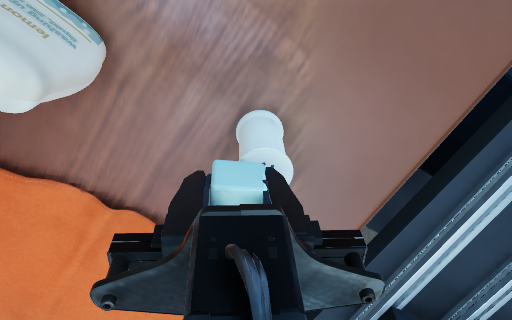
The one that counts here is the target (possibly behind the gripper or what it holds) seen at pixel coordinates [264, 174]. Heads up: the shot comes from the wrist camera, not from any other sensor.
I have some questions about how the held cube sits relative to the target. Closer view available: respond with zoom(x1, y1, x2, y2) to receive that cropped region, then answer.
zoom(120, 110, 330, 320)
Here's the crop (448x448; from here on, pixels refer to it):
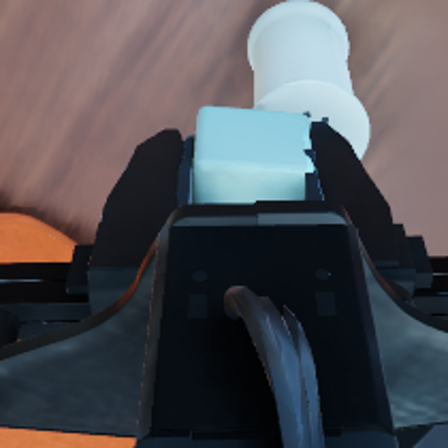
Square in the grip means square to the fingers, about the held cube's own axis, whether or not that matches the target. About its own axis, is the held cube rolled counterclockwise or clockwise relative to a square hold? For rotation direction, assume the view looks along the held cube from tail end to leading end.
clockwise
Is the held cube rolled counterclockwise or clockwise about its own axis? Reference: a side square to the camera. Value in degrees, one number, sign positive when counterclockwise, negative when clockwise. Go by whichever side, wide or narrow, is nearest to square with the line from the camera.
-7
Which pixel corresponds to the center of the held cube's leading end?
(249, 153)
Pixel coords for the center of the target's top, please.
(307, 137)
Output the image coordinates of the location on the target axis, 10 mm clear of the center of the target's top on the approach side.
(310, 160)
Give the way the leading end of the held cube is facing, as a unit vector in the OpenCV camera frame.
[-0.06, -0.49, 0.87]
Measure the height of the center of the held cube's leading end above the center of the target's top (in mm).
6.7
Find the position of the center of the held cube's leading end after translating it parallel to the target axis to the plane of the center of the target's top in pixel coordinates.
(249, 137)
